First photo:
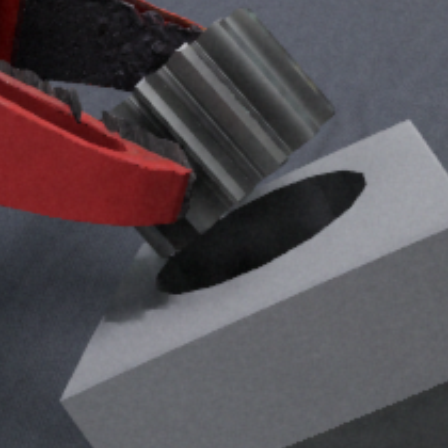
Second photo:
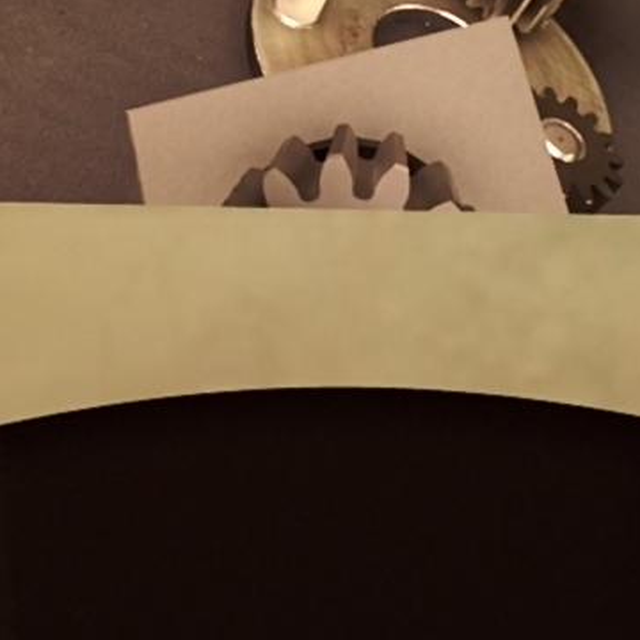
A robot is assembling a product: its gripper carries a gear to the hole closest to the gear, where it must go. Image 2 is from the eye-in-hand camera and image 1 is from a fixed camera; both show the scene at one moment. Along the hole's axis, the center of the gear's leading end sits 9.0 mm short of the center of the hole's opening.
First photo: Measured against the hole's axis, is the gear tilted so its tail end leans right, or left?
left
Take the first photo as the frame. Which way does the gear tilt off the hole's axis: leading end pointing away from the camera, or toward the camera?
toward
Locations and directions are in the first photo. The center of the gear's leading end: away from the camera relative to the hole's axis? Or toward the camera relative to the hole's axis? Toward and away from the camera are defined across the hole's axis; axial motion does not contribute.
toward
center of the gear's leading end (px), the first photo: (248, 182)
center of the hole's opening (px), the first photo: (258, 227)
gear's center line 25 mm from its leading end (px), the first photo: (159, 82)
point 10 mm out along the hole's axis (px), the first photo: (234, 182)
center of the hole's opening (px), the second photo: (348, 270)
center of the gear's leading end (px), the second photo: (349, 256)
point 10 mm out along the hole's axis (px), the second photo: (347, 274)
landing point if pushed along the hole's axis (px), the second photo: (350, 253)
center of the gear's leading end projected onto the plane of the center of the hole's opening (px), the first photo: (270, 223)
